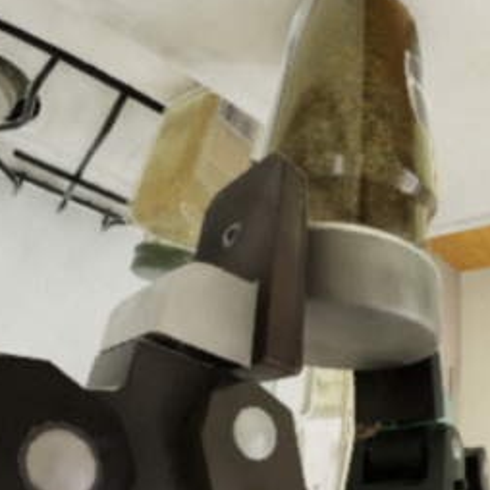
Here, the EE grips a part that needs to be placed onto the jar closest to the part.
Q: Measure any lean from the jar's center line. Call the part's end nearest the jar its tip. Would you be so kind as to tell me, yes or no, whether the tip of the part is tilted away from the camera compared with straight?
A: Yes
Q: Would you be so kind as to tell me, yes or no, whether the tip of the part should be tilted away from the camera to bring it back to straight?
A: No
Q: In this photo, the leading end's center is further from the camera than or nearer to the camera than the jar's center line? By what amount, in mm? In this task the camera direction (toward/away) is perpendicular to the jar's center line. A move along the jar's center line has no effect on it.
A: 0.6 mm nearer
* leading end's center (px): (333, 284)
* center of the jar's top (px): (339, 261)
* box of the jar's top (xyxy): [252, 220, 429, 286]
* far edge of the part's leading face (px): (330, 321)
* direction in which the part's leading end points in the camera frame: [0.11, -0.86, 0.49]
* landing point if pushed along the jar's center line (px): (335, 259)
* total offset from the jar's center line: 1.0 mm
